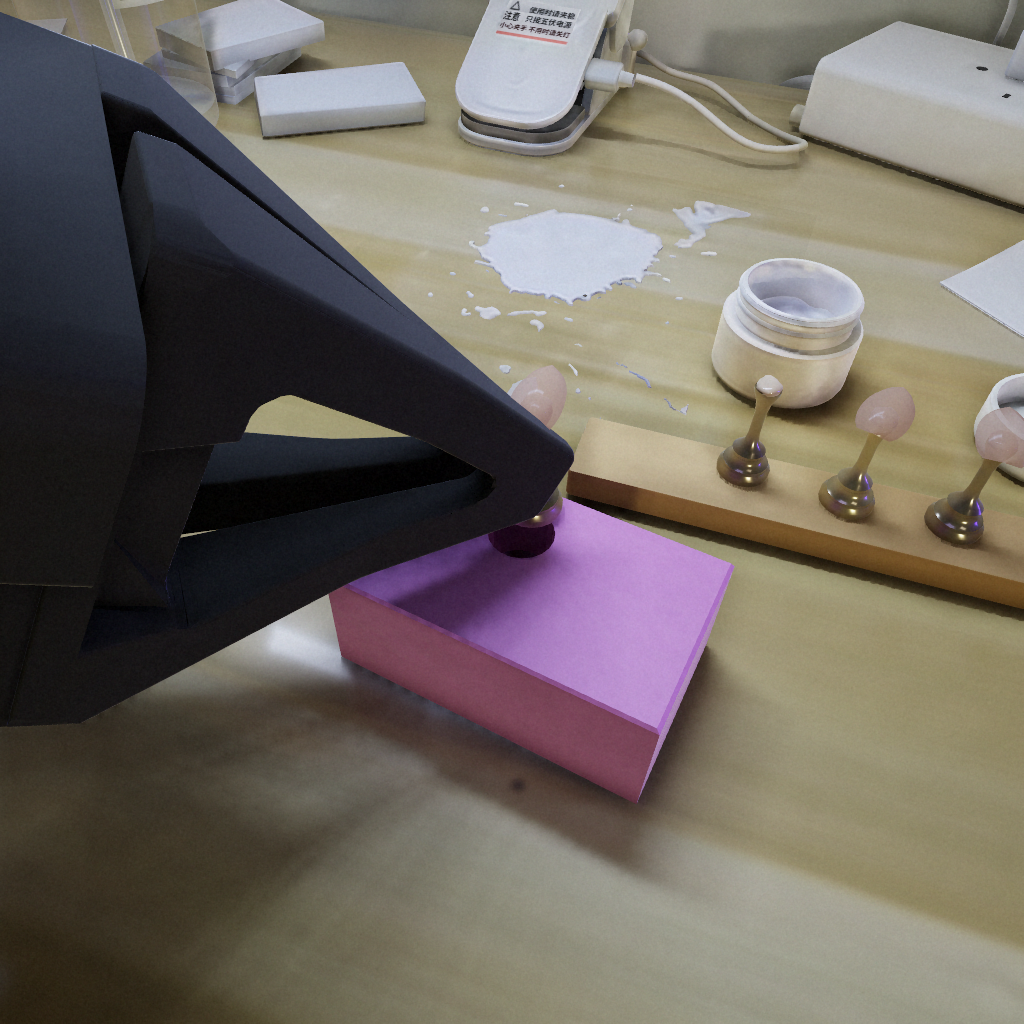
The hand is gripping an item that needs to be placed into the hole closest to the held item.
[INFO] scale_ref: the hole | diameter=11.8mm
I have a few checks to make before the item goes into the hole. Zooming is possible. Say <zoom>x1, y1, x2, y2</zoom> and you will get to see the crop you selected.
<zoom>380, 350, 670, 640</zoom>
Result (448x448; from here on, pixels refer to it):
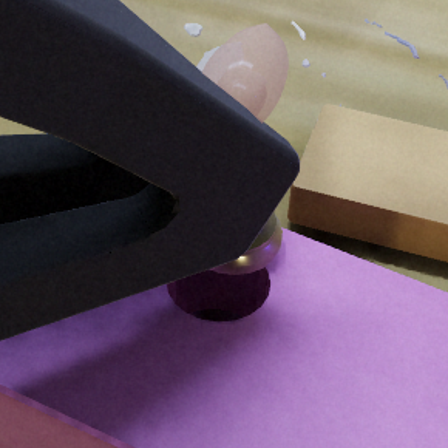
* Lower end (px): (233, 241)
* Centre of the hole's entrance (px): (218, 281)
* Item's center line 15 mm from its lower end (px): (238, 145)
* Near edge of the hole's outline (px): (215, 321)
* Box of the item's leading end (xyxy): [185, 207, 281, 276]
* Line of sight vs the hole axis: 42°
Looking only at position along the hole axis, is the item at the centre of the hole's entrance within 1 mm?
Yes
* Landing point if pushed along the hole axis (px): (233, 242)
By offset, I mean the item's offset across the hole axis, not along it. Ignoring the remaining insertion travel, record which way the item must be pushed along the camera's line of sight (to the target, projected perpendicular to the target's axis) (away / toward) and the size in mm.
Toward, 6.3 mm
